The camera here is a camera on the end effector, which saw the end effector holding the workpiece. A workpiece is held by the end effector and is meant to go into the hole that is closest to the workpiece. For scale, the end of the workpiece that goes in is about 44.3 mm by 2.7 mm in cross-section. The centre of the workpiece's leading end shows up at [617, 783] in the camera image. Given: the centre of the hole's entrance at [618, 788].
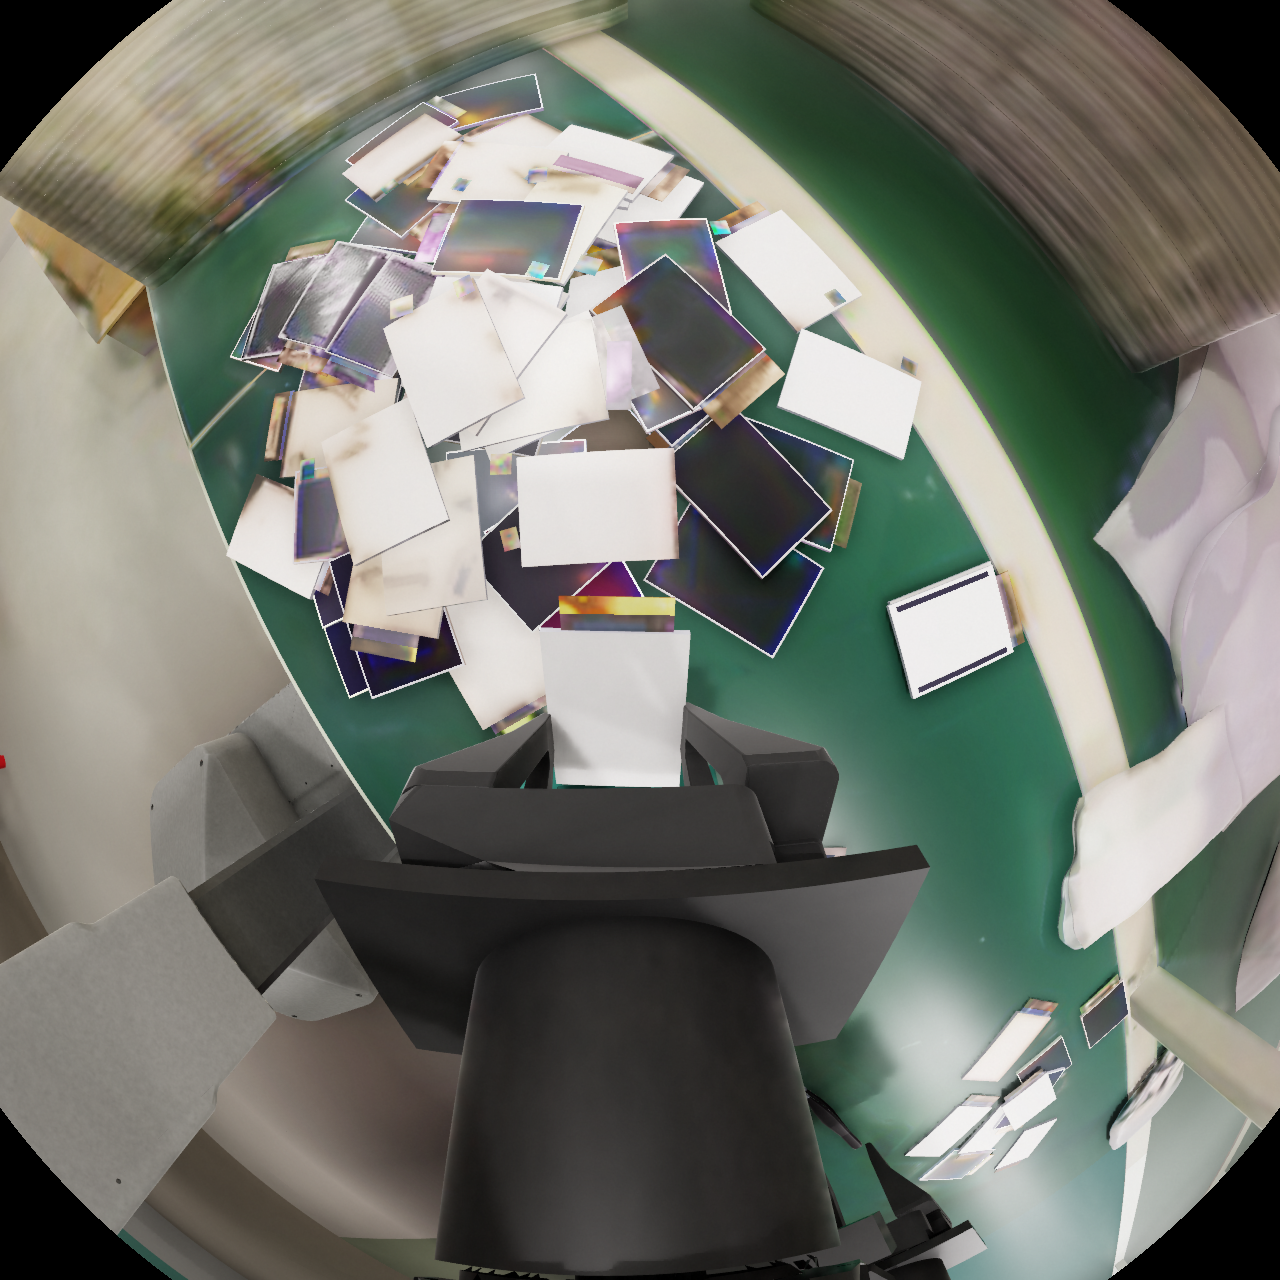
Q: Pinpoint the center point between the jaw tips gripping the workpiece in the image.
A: [616, 724]

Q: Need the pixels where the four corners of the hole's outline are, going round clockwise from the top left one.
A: [557, 785], [678, 785], [679, 790], [556, 791]

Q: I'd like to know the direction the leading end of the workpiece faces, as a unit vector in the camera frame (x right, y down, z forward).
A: [-0.02, 0.86, 0.52]

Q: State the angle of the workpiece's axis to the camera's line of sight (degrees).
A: 44 deg

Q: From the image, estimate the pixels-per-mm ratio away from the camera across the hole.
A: 1.6

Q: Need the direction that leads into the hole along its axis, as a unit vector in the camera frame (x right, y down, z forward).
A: [0.00, 0.94, 0.34]

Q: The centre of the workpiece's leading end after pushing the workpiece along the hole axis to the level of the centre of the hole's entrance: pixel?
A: [617, 793]

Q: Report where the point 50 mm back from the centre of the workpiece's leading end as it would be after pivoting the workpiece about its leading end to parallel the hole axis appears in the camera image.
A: [614, 654]

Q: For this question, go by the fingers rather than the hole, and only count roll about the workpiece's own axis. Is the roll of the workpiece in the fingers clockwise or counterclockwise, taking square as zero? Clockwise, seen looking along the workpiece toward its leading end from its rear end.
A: clockwise

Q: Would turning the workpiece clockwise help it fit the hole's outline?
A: No.

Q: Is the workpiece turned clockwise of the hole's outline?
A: Yes.

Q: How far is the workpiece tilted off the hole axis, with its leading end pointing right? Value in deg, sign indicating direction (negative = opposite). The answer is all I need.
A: -1

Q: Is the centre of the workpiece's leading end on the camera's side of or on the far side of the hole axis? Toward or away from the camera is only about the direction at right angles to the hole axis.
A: camera's side

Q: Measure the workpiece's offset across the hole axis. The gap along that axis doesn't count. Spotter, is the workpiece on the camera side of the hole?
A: Yes

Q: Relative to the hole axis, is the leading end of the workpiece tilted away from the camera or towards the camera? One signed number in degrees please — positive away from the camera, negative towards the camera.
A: 11

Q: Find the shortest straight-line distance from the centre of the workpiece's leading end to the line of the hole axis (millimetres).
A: 2.7 mm
